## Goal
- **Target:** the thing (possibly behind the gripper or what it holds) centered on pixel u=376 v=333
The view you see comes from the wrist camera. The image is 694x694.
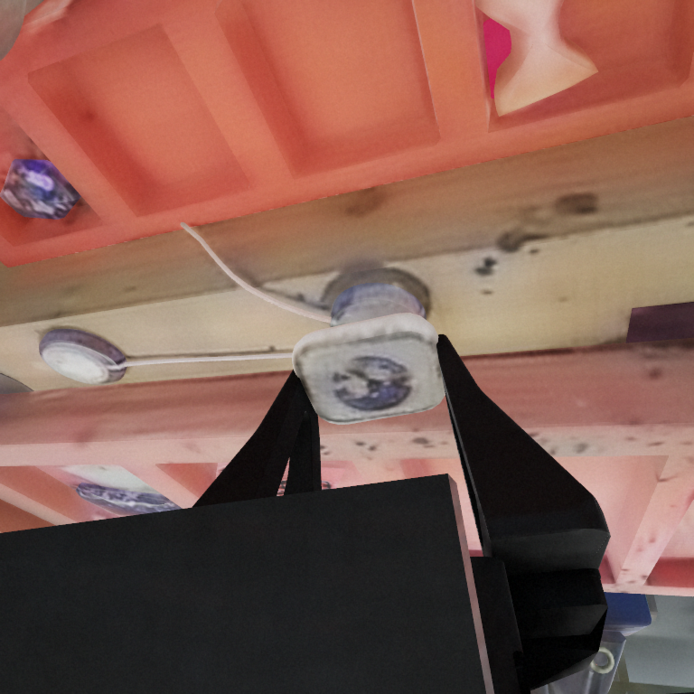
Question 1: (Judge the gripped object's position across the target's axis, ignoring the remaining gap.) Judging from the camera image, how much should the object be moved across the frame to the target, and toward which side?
0.9 mm toward the right

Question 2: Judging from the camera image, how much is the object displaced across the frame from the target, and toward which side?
0.9 mm toward the left

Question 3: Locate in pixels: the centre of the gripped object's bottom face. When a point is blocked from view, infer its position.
x=370, y=360

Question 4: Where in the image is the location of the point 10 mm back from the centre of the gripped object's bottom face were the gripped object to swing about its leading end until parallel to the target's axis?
x=368, y=386

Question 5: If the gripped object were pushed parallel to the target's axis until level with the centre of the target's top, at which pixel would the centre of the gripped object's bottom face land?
x=375, y=316

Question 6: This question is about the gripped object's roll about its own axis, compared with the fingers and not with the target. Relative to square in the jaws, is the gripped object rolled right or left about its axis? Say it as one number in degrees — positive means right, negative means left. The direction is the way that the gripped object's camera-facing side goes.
-2

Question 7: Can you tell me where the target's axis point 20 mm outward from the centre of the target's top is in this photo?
x=371, y=378

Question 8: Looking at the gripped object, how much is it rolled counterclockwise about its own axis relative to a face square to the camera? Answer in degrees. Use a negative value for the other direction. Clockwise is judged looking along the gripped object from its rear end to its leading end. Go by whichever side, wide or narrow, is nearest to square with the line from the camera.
13

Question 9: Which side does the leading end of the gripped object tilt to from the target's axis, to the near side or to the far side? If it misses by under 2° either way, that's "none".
Far side

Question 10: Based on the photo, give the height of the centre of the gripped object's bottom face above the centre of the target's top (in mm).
18.9

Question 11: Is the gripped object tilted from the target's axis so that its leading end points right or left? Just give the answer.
Left

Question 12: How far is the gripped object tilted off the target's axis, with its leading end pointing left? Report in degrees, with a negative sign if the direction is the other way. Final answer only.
5

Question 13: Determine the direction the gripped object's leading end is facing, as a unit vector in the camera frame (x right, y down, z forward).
[0.02, -0.68, 0.74]

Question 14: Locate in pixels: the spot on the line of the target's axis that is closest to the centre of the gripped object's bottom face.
x=372, y=375

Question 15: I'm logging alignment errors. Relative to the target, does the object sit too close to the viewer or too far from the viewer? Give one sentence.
It sits too close to the viewer.

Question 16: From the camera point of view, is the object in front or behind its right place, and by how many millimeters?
In front, 9.0 mm

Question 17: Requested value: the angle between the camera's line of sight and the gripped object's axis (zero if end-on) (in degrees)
44
